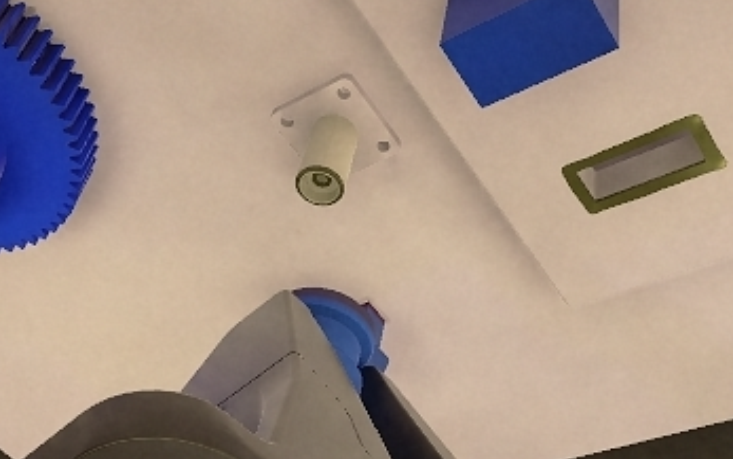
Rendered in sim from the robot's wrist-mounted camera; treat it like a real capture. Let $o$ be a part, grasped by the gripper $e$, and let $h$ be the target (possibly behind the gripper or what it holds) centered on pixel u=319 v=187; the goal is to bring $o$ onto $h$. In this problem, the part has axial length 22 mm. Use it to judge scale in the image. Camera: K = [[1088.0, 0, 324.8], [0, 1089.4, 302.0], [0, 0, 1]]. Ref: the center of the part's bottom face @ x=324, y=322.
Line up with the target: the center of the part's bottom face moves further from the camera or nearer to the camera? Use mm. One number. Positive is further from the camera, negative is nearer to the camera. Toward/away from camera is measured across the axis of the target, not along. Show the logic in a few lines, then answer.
Leading end at x=324, y=322, target at x=319, y=187
Gap along the axis ≈ 39.2 mm
Pushed straight on, it lands at x=368, y=145
Its miss has a component of 53.6 px nearer to the camera
Scale that way ≈ 4.76 px/mm
Offset = 53.6 / 4.76 = 11.3 mm
So: 11.3
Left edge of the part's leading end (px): x=272, y=307
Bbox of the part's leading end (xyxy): [272, 283, 377, 358]
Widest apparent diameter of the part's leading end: 108 px
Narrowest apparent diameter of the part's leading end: 71 px
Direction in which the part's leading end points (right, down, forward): [0.19, -0.70, 0.68]
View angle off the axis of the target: 41 degrees
